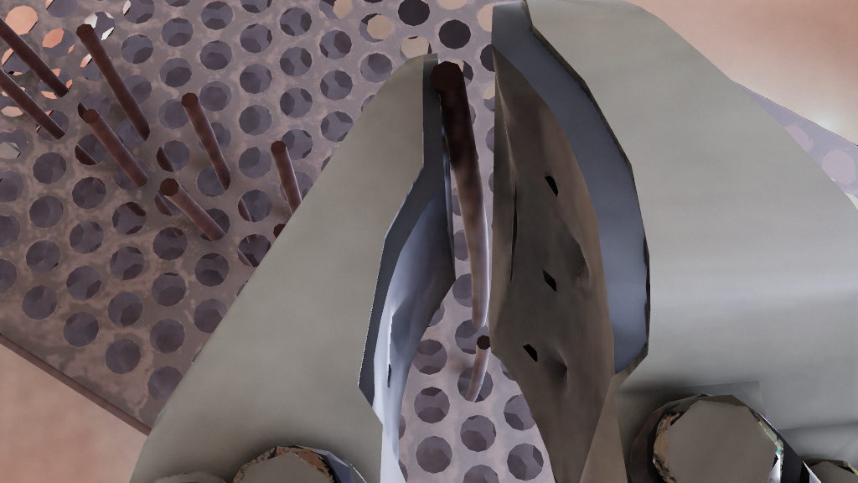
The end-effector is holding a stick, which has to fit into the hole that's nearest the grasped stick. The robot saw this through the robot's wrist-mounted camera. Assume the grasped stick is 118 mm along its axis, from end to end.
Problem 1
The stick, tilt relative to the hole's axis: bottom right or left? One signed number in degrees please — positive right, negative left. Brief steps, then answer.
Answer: Bottom at (478, 321)
50 mm back along its center line: (470, 261)
If it were straight, that would be at (493, 261)
The difference has a component of 22.1 px left
At about 6.29 px/mm, that's 22.1 / 6.29 = 3.5 mm
Its tail end leans asin(3.5 / 50) = 4° that way, so its bottom points right
So: 4
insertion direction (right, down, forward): [0.00, 0.27, 0.96]
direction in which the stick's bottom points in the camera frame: [0.07, 0.27, 0.96]

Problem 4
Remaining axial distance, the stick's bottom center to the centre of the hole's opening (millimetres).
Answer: Can't tell exactly when looking along the axis: probably 3 to 27 mm. A side view would settle it.
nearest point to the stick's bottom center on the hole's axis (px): (476, 320)
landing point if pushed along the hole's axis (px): (475, 338)
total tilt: 4°
